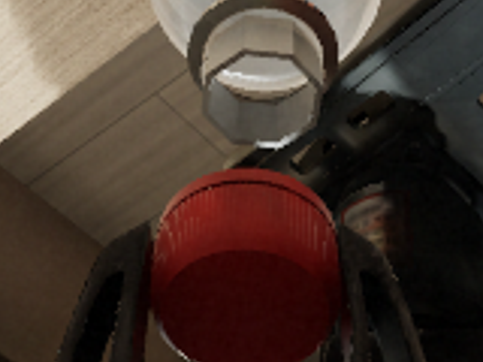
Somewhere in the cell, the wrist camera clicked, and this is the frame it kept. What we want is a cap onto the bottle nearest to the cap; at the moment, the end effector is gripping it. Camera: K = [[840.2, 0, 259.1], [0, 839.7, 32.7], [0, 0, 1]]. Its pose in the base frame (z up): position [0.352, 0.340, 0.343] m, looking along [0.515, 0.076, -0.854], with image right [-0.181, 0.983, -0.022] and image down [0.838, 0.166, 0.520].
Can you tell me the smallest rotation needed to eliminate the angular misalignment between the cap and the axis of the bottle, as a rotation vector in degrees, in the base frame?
[0, 5, 0]

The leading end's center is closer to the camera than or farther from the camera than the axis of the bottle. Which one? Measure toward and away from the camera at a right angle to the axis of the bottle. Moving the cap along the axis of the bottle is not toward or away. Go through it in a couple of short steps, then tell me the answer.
Leading end at (246,240), bottle at (261,100)
Gap along the axis ≈ 33.1 mm
Pushed straight on, it lands at (252,123)
Its miss has a component of 22.8 px farther from the camera
Scale that way ≈ 3.94 px/mm
Offset = 22.8 / 3.94 = 5.8 mm
Final answer: Farther

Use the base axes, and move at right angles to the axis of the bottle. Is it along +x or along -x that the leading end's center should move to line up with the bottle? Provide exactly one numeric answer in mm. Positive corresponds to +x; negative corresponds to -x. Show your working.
Move right ≈ 1.7 mm, along [-0.15, 0.99, 0.00]
Move farther from the camera ≈ -5.8 mm, along [0.99, 0.15, 0.00]
x: 1.7 × -0.15 + -5.8 × 0.99 = -6.0 mm
Final answer: -6.0

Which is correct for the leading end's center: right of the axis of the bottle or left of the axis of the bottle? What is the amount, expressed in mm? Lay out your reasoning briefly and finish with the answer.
Leading end at (246,240), bottle at (261,100)
Gap along the axis ≈ 33.1 mm
Pushed straight on, it lands at (252,123)
Its miss has a component of 8.2 px left
Scale that way ≈ 4.9 px/mm
Offset = 8.2 / 4.9 = 1.7 mm
Final answer: Left, 1.7 mm

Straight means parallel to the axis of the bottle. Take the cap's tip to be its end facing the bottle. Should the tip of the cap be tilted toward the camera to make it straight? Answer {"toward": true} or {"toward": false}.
{"toward": true}

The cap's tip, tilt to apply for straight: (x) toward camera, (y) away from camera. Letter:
x

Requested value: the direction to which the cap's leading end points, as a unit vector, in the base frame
[0.08, 0.00, -1.00]

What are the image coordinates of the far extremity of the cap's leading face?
(244,307)

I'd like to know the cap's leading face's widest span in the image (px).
178 px

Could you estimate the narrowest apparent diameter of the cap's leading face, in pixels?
139 px

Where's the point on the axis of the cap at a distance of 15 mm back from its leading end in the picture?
(244,305)

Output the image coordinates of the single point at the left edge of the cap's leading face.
(157,237)
